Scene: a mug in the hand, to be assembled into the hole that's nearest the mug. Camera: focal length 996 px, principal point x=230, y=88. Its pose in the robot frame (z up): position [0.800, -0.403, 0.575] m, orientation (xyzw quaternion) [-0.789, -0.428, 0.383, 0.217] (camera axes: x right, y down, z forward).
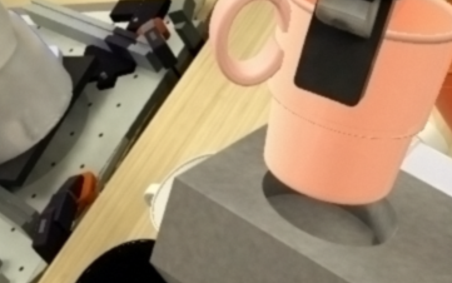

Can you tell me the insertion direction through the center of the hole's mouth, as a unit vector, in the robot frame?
[0.00, -0.68, -0.73]
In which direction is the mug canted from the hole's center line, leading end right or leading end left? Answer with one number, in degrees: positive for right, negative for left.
+4
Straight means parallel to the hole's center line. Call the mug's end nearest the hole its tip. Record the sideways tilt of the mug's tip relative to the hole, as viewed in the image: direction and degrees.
Right, 4°
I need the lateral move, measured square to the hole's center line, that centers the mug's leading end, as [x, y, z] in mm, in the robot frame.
[3.9, 2.3, -2.2]
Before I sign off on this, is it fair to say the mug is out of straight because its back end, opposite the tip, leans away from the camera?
Yes
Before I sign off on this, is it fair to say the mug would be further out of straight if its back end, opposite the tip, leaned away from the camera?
Yes
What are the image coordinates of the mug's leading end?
x=326, y=171
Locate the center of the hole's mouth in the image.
x=330, y=201
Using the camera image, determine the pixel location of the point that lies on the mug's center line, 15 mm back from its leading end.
x=337, y=134
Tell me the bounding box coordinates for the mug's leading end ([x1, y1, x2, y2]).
[263, 139, 390, 206]
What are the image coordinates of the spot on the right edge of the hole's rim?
x=397, y=227
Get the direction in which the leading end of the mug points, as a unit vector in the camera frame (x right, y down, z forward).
[-0.20, 0.89, 0.40]
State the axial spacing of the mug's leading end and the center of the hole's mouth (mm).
10.3
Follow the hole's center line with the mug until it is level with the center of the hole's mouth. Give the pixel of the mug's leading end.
x=318, y=195
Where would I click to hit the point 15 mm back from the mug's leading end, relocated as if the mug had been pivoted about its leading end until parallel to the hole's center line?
x=340, y=136
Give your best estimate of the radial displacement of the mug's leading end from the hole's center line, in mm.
5.1
